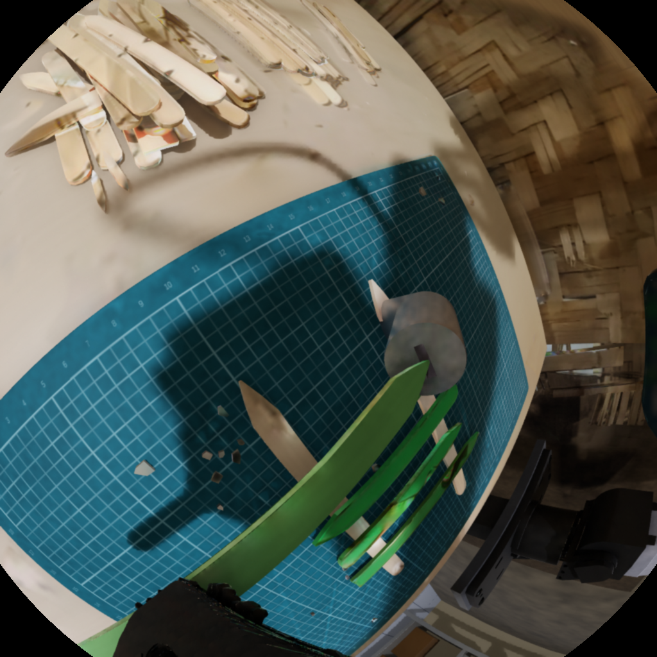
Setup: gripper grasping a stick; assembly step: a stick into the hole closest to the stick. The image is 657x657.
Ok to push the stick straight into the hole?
Not yet. Tilt the stick's tail end 25 deg right and 11 deg toward the camera, pivoting on its leading end. Twist it 3 deg clockwise, as seen from its tail end. Shift the stick 0.6 mm away from the camera. Then guide it straight in.
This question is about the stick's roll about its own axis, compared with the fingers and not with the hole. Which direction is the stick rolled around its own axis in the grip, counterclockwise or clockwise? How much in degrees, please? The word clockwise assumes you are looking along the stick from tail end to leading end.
counterclockwise, 2 deg
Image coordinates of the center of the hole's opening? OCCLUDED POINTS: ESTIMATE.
(425, 361)
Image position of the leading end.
(426, 361)
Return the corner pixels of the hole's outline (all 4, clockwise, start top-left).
(413, 346), (423, 343), (436, 375), (427, 379)
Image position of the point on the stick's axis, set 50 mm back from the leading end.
(300, 507)
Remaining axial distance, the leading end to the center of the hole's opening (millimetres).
0.8 mm
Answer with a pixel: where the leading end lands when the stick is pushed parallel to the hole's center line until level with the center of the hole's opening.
(426, 360)
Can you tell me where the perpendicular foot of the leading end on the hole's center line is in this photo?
(425, 363)
